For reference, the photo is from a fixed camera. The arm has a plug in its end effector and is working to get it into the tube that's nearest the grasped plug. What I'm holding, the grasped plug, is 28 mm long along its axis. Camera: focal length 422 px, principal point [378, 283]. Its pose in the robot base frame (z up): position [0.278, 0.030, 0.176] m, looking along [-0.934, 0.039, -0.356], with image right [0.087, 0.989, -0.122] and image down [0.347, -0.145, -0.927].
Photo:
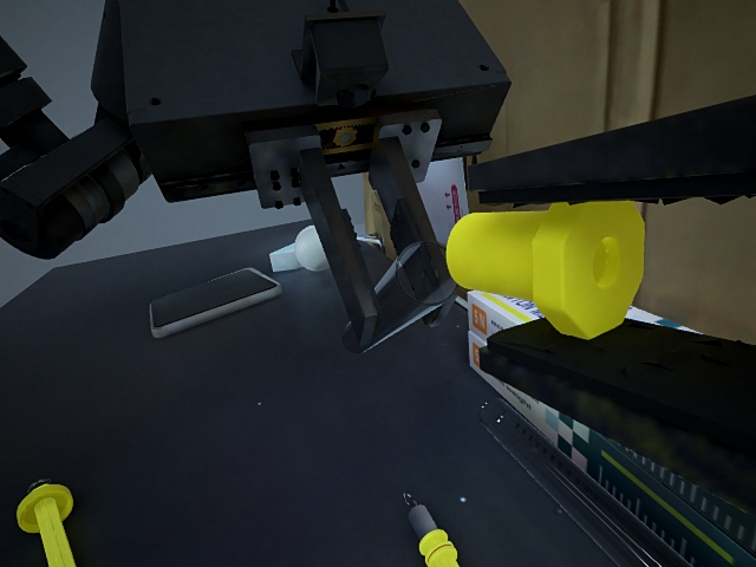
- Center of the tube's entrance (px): [428, 272]
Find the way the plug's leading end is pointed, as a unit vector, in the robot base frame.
[-0.86, -0.49, -0.11]
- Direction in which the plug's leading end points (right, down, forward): [-0.55, -0.13, 0.83]
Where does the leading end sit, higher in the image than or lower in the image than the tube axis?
Lower
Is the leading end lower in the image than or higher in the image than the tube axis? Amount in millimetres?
Lower, 3.2 mm
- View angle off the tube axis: 24 degrees
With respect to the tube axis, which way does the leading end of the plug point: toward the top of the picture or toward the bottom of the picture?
Up
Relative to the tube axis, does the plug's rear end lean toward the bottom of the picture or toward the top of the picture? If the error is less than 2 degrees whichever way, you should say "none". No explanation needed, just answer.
Down
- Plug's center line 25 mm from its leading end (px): [586, 260]
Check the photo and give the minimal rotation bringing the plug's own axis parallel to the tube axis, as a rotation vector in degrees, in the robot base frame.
[15, -23, -15]
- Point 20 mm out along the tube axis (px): [454, 249]
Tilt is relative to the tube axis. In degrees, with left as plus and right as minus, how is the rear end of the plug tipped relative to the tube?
-23°
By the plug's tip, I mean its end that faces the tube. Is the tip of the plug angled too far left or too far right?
Too far left
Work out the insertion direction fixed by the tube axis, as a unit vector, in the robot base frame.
[-0.82, -0.18, -0.55]
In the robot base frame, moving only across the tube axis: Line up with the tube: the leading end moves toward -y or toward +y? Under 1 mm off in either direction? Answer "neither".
neither
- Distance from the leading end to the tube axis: 3.4 mm
